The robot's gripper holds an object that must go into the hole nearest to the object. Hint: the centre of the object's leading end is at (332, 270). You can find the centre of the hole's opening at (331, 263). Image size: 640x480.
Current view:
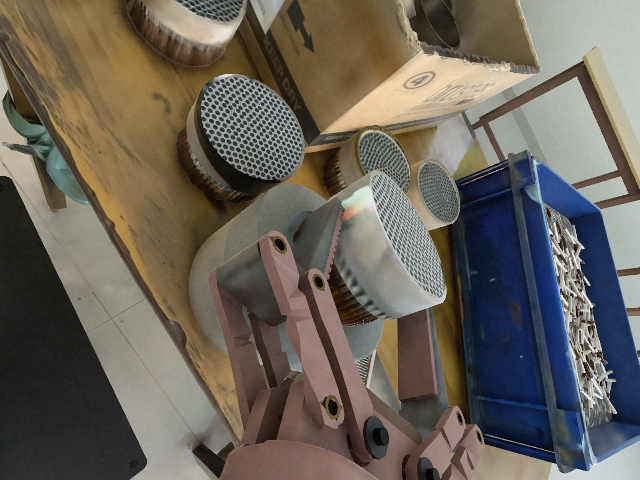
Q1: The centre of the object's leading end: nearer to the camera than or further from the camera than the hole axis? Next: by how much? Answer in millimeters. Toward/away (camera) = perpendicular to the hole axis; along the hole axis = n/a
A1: Nearer, 7 mm
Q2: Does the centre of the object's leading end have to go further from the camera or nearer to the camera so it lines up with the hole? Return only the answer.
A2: Further
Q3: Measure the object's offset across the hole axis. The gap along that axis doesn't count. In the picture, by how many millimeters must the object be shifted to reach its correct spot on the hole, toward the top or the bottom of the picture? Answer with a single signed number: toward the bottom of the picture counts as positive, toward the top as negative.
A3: -4 mm
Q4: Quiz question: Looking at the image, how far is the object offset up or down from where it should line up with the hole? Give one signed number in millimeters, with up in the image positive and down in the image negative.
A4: -4 mm
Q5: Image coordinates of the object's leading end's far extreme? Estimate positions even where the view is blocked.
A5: (354, 258)
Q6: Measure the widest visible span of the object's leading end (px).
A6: 117 px
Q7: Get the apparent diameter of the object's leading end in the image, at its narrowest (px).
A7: 59 px
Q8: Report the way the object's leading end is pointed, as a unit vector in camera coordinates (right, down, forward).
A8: [-0.76, 0.43, 0.50]
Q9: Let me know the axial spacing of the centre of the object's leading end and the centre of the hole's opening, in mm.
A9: 2 mm
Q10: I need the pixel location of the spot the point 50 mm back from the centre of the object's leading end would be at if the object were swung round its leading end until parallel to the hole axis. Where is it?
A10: (399, 235)
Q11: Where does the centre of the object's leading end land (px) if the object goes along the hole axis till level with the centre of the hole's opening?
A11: (329, 271)
